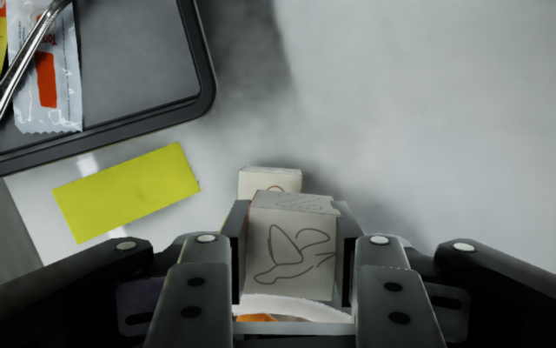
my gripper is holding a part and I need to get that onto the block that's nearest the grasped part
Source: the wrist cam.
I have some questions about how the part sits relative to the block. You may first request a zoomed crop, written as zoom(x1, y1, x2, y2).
zoom(220, 130, 400, 310)
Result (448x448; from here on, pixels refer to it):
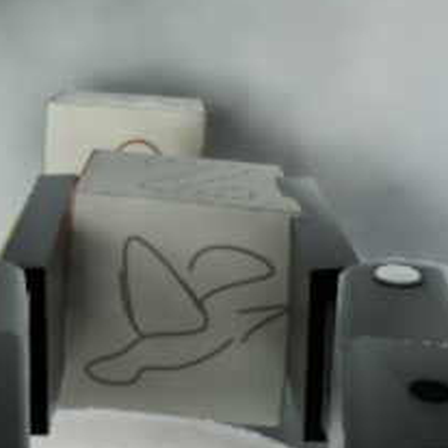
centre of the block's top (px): (121, 185)
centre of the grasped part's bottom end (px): (179, 245)
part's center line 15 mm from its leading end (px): (178, 275)
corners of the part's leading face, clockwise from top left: (93, 147), (283, 165), (263, 341), (79, 322)
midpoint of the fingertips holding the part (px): (179, 241)
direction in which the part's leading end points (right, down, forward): [0.04, -0.14, 0.99]

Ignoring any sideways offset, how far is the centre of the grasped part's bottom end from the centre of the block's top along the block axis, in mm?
Unclear when looking along the axis: about 10 to 28 mm. A look from the side would settle it.
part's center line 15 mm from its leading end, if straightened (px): (179, 270)
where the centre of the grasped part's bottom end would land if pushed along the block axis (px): (179, 215)

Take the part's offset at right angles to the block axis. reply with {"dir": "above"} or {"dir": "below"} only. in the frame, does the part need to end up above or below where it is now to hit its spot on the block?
{"dir": "above"}

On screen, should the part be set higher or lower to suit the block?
higher

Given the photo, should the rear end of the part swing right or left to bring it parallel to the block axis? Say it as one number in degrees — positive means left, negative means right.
0

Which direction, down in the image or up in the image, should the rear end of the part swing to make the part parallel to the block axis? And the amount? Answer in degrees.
3 deg up

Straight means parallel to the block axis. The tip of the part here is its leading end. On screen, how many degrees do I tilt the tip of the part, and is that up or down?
3°, down

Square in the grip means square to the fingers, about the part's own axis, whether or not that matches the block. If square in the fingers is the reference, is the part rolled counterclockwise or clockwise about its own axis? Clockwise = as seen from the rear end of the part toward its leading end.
clockwise

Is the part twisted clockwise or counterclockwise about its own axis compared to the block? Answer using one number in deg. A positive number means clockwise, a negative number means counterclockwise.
+1

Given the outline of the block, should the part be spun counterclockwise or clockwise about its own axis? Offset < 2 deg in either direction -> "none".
none
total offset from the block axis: 12.3 mm
